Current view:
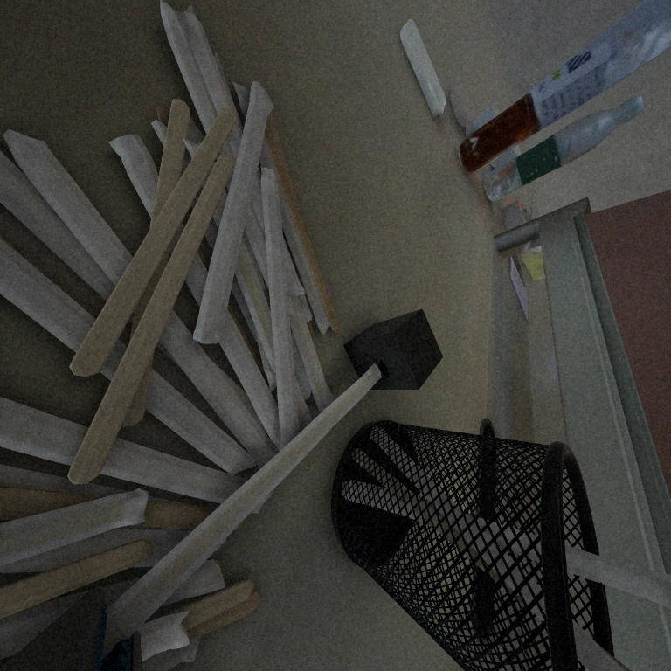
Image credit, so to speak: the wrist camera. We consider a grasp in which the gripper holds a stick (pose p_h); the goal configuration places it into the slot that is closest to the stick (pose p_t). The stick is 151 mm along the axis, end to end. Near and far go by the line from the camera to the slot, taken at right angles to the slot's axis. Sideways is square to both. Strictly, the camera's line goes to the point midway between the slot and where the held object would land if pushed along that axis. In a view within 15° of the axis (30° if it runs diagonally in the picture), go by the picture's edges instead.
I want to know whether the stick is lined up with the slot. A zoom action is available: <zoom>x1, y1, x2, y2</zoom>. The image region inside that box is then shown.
<zoom>310, 310, 410, 410</zoom>
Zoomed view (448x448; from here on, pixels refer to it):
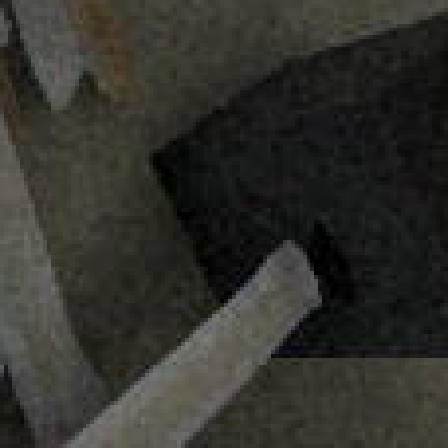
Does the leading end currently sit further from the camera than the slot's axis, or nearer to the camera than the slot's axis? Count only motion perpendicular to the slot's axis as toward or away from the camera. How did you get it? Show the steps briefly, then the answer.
Leading end at (307, 269), slot at (332, 263)
Gap along the axis ≈ 1.0 mm
Pushed straight in, it lands at (311, 265)
Its miss has a component of 16.6 px further from the camera
Scale that way ≈ 4.97 px/mm
Offset = 16.6 / 4.97 = 3.3 mm
Answer: Further
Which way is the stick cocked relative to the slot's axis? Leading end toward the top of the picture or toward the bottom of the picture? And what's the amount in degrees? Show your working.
Leading end at (307, 269)
30 mm back along its center line: (173, 398)
If it were straight, that would be at (172, 397)
The difference has a component of 1.7 px toward the bottom of the picture
At about 8.65 px/mm, that's 1.7 / 8.65 = 0.2 mm
Its rear end leans asin(0.2 / 30) = 0° that way
Answer: 0°
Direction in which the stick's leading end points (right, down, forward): [0.66, -0.41, 0.63]
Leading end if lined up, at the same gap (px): (328, 267)
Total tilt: 0°
